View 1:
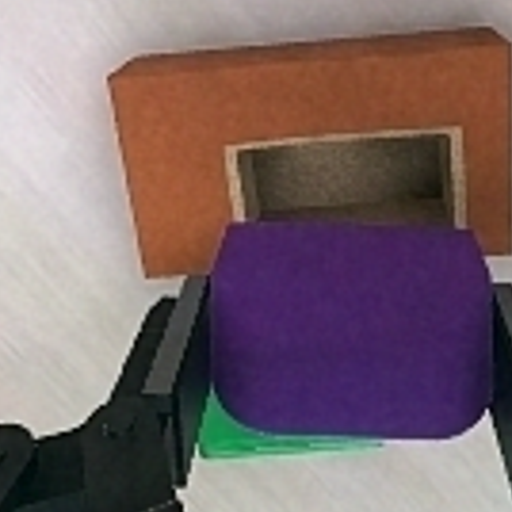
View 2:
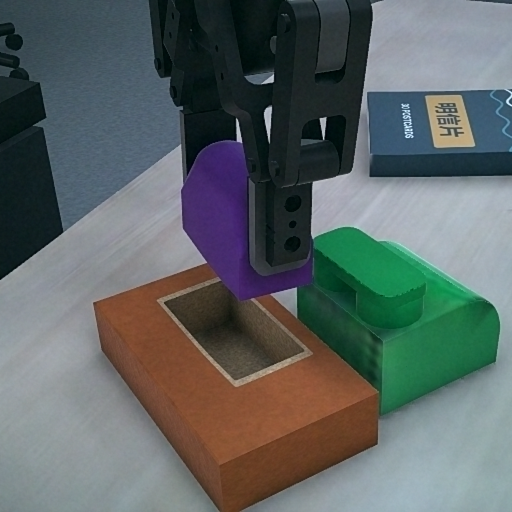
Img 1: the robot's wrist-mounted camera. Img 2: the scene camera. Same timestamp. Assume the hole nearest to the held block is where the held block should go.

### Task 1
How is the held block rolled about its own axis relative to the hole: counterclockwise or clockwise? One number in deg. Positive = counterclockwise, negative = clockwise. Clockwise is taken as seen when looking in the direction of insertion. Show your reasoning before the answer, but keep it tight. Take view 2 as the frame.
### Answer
Across its leading end, its midline runs from (207, 264) to (278, 248)
Matched to the hole, that would run from (208, 266) to (276, 247)
So it's rolled about 6° clockwise
Final answer: -6

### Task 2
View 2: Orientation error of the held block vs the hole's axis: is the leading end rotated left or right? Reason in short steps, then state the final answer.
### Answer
Leading end at (243, 256)
30 mm back along its center line: (243, 189)
If it were straight, that would be at (238, 190)
The difference has a component of 5.0 px right
At about 2.59 px/mm, that's 5.0 / 2.59 = 1.9 mm
Its back end leans asin(1.9 / 30) = 4° that way, so its leading end points left
Final answer: left

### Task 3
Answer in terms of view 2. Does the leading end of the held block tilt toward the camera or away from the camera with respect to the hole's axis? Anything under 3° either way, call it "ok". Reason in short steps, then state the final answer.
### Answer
Leading end at (243, 256)
30 mm back along its center line: (243, 189)
If it were straight, that would be at (238, 190)
The difference has a component of 0.8 px away from the camera
At about 1.2 px/mm, that's 0.8 / 1.2 = 0.7 mm
Its back end leans asin(0.7 / 30) = 1° that way, so its leading end points toward the camera
Final answer: ok

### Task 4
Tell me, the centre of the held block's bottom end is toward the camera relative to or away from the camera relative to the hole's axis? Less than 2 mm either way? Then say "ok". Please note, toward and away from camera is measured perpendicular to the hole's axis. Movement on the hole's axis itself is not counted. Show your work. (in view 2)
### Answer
View 2: leading end at (243, 256), hole at (230, 325)
View 1: leading end at (348, 273), hole at (346, 190)
Let g be the gap along the axis, d the offset away from view 2's camera, and s the offset to the right in view 2
s ≈ 7.5 mm
In view 2 it looks 27.3 mm out along the axis: 0.81 g + 0.59 d - 0.01 s = 27.3
In view 1 it looks -0.2 mm across the axis (right is positive): 0.91 d - 0.41 s = -0.2
Solving: g = 31.5 mm, d = 3.2 mm
Final answer: away
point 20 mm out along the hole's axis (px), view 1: (347, 223)
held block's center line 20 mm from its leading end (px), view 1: (350, 328)
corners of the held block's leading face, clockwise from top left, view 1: (227, 217), (475, 225), (463, 326), (230, 317)
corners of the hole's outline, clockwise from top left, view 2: (161, 302), (227, 278), (306, 351), (233, 381)
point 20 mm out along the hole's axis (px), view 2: (227, 286)
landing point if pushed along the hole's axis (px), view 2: (247, 319)
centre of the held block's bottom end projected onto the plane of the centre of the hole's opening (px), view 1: (346, 214)

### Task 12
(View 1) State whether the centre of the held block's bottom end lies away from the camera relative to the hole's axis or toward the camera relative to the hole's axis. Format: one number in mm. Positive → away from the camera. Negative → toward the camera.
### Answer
8.1
